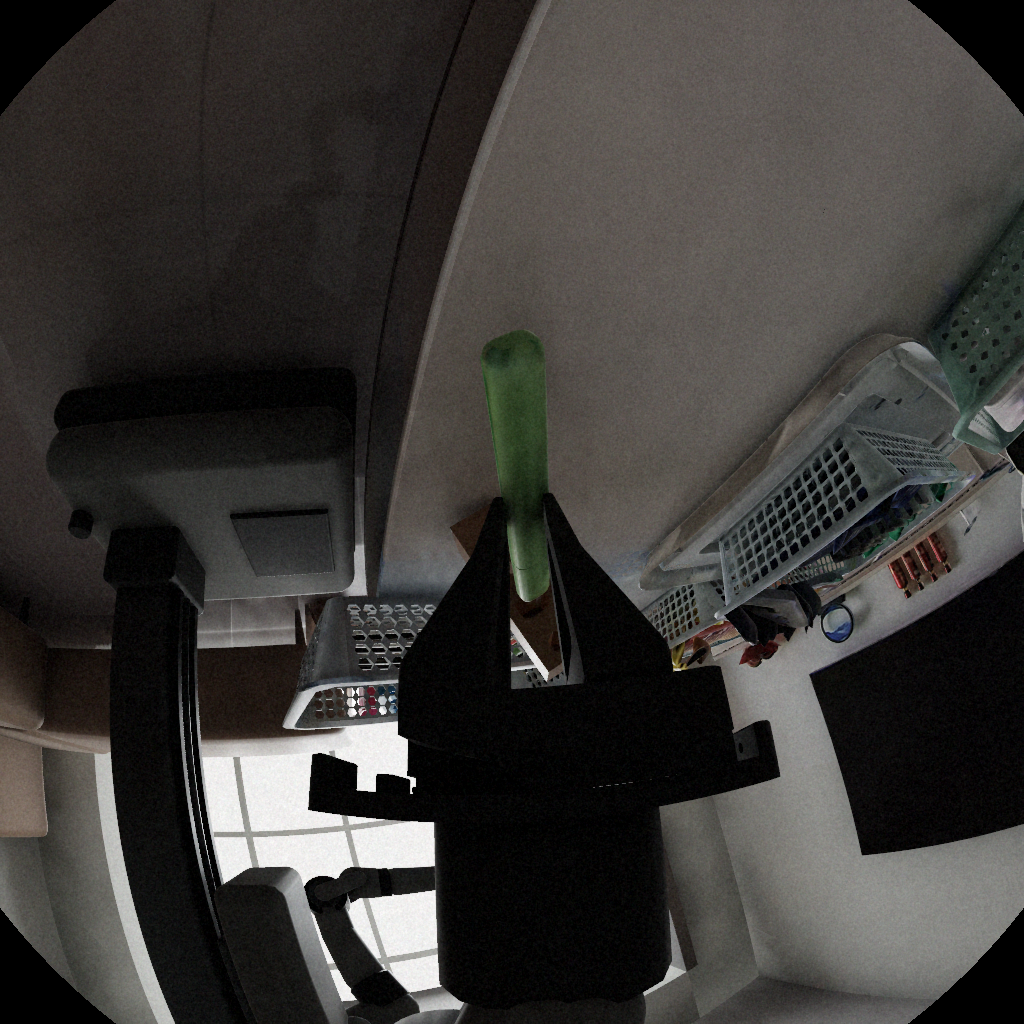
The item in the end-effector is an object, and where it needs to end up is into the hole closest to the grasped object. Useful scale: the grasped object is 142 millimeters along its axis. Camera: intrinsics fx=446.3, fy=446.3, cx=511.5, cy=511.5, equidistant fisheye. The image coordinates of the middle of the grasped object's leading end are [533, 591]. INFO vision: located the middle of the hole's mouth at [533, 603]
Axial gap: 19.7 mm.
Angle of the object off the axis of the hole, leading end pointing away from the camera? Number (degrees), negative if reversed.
-5
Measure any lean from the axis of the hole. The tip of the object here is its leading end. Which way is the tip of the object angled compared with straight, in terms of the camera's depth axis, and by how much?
Toward the camera, 5°
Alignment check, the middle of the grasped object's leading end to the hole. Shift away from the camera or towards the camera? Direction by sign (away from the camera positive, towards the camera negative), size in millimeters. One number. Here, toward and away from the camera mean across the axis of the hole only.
0.0
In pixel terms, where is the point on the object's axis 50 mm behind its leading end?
[528, 539]
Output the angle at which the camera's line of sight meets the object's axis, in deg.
25 degrees
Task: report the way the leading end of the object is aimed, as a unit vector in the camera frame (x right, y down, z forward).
[0.07, 0.57, 0.82]
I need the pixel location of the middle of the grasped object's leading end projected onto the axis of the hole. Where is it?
[532, 591]
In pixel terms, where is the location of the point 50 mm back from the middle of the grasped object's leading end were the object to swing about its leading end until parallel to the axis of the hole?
[532, 549]
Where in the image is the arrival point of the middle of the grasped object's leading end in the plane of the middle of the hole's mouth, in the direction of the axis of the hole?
[533, 603]
